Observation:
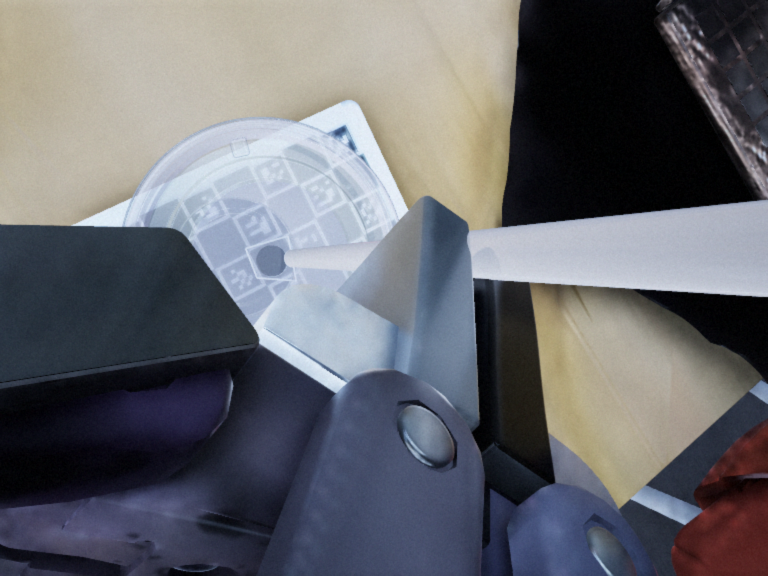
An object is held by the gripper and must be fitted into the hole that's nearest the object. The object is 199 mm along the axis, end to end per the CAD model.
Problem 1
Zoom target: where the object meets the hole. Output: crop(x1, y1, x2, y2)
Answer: crop(240, 200, 350, 310)
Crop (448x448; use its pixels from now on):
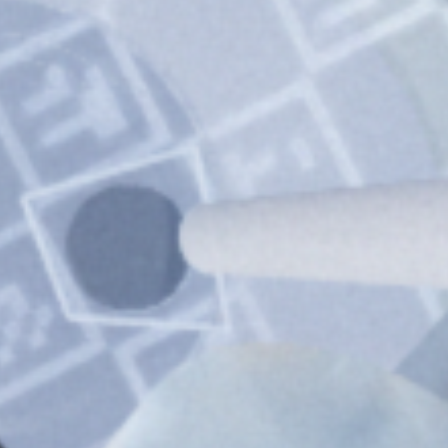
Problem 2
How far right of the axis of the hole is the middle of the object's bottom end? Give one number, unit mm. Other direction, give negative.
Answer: 3
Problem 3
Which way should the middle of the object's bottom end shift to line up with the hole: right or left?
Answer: left
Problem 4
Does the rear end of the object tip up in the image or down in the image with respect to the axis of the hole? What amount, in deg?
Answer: 0°
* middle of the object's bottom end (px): (216,237)
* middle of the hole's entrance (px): (147,244)
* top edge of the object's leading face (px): (216,199)
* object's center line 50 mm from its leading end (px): (338,234)
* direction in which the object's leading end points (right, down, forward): [-0.28, -0.04, 0.96]
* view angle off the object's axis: 9°
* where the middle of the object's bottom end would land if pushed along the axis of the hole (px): (178,236)
